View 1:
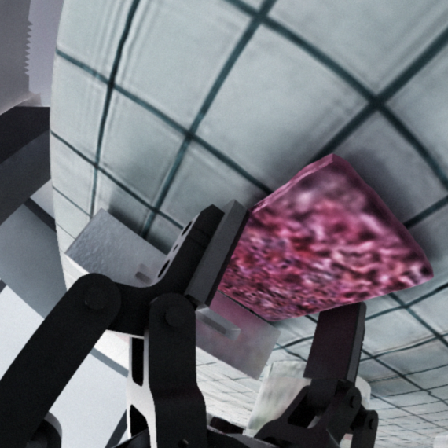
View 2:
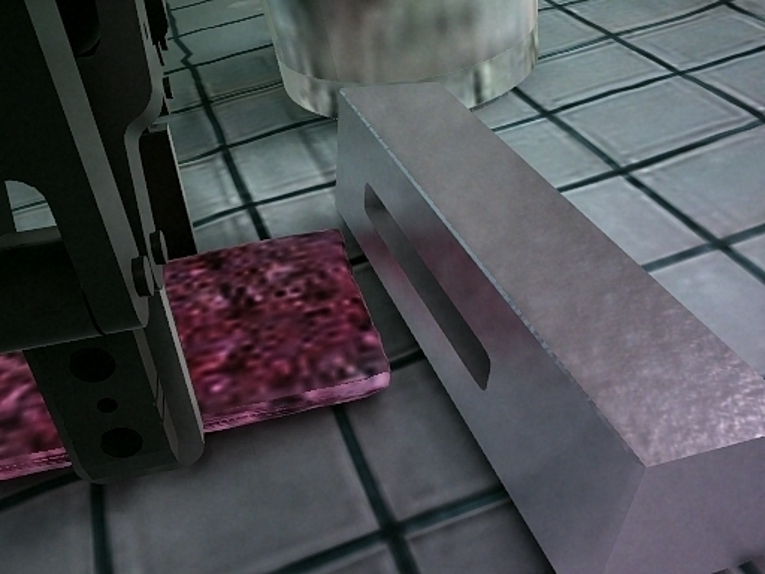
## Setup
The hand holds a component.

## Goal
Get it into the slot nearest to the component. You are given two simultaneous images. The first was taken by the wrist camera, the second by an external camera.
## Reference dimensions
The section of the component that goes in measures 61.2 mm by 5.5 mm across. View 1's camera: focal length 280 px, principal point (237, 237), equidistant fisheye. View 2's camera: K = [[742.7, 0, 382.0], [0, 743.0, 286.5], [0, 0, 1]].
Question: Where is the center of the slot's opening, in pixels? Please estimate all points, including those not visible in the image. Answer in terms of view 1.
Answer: (188, 303)

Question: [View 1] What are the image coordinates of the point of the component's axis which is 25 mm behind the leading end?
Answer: (258, 282)

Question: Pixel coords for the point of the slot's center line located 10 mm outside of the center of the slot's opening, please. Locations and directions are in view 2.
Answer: (368, 278)

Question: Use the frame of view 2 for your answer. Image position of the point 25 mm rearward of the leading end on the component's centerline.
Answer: (253, 318)

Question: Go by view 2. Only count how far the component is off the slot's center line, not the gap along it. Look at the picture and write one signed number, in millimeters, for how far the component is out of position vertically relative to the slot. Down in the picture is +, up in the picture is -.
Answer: +3.2 mm

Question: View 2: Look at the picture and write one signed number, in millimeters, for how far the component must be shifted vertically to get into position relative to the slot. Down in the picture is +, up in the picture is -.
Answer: -3.2 mm

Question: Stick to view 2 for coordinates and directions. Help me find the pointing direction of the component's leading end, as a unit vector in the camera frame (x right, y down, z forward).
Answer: [0.97, -0.20, 0.12]

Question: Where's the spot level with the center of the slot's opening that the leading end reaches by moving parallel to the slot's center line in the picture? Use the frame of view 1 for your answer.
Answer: (226, 294)

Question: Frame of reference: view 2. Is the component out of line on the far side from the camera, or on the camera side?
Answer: On the far side from the camera, 21.2 mm.

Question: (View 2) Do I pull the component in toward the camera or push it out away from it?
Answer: Pull it in toward the camera, 21.2 mm.

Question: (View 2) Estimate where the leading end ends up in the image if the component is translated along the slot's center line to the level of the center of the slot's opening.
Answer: (385, 291)

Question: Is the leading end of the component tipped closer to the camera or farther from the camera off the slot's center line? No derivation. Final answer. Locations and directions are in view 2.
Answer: Closer

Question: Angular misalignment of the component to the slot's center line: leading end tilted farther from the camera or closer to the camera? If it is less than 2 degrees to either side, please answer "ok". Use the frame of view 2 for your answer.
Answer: Closer

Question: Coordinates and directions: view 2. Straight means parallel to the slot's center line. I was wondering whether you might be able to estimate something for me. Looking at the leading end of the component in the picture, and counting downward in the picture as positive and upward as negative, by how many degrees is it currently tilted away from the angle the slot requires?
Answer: -3°

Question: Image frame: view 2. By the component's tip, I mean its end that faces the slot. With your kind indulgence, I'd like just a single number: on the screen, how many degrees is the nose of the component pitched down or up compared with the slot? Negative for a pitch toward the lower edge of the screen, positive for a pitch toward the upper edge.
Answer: +3°

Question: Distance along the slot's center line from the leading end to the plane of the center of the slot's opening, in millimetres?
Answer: 4.9 mm

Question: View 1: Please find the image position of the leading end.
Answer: (229, 293)

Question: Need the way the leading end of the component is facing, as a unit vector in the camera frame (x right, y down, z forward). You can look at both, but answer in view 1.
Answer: [-0.55, 0.35, 0.76]

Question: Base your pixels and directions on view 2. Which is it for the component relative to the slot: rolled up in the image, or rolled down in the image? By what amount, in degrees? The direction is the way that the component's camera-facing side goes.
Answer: 4 degrees up

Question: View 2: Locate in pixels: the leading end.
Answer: (364, 295)

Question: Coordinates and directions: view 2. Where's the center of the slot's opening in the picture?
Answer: (416, 271)

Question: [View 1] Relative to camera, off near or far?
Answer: Far

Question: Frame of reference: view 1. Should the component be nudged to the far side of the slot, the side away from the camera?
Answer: No
